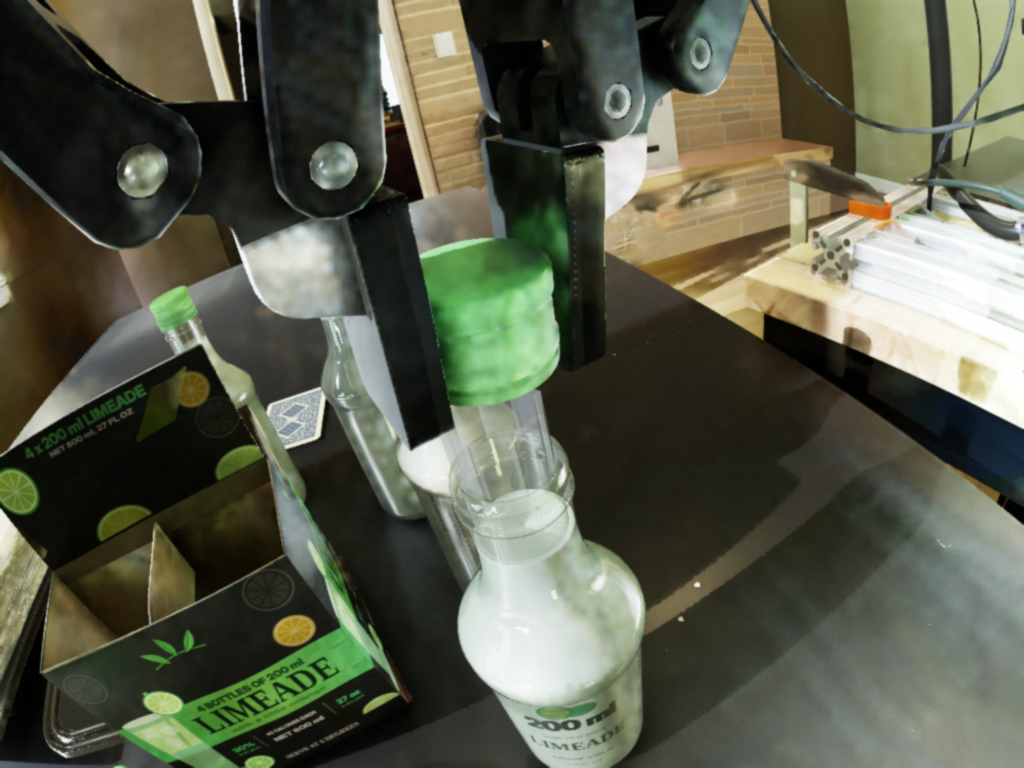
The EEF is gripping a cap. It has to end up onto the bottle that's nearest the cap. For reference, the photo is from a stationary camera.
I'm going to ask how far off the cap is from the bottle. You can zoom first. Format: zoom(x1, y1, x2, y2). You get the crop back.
zoom(330, 230, 600, 500)
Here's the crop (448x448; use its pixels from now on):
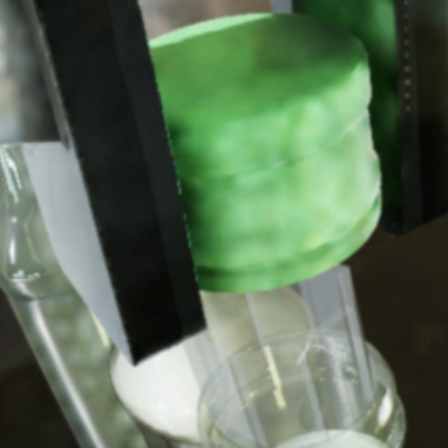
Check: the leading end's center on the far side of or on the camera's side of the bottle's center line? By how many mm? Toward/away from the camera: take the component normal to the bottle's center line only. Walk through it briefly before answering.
Leading end at [257, 217], bottle at [266, 302]
Gap along the axis ≈ 11.1 mm
Pushed straight on, it lands at [281, 304]
Its miss has a component of 5.8 px towards the camera
Scale that way ≈ 5.2 px/mm
Offset = 5.8 / 5.2 = 1.1 mm
Final answer: 1.1 mm to the camera's side
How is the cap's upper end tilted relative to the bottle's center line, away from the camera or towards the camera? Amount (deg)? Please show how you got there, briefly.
Leading end at [257, 217]
10 mm back along its center line: [241, 130]
If it were straight, that would be at [233, 128]
The difference has a component of 2.9 px towards the camera
At about 4.01 px/mm, that's 2.9 / 4.01 = 0.7 mm
Its upper end leans asin(0.7 / 10) = 4° that way, so its leading end points away from the camera
Final answer: 4 deg towards
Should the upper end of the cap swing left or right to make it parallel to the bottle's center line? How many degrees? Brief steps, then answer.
Leading end at [257, 217]
10 mm back along its center line: [241, 130]
If it were straight, that would be at [233, 128]
The difference has a component of 6.8 px right
At about 10.47 px/mm, that's 6.8 / 10.47 = 0.6 mm
Its upper end leans asin(0.6 / 10) = 3° that way, so its leading end points left
Final answer: 3 deg left
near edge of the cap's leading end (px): [278, 290]
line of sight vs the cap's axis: 57 deg
